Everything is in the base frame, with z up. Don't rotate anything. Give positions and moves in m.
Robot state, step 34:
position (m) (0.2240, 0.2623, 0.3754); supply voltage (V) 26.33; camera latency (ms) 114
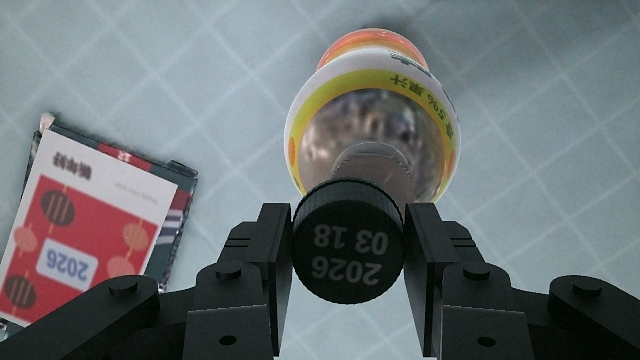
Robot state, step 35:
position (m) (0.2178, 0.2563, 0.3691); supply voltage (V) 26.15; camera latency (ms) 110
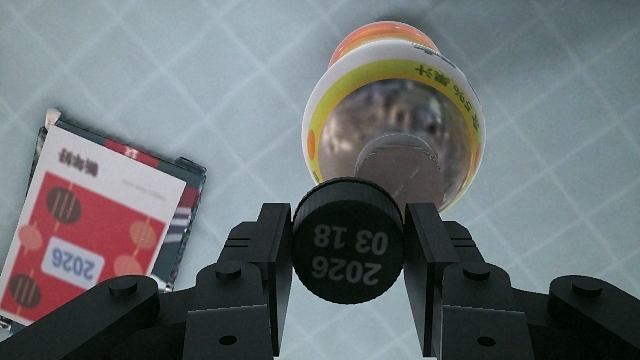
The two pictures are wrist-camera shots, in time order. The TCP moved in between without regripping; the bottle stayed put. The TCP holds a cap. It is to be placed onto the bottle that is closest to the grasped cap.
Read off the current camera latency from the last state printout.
110 ms
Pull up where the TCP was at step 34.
(0.2240, 0.2623, 0.3754)
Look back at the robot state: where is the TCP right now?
(0.2178, 0.2563, 0.3691)
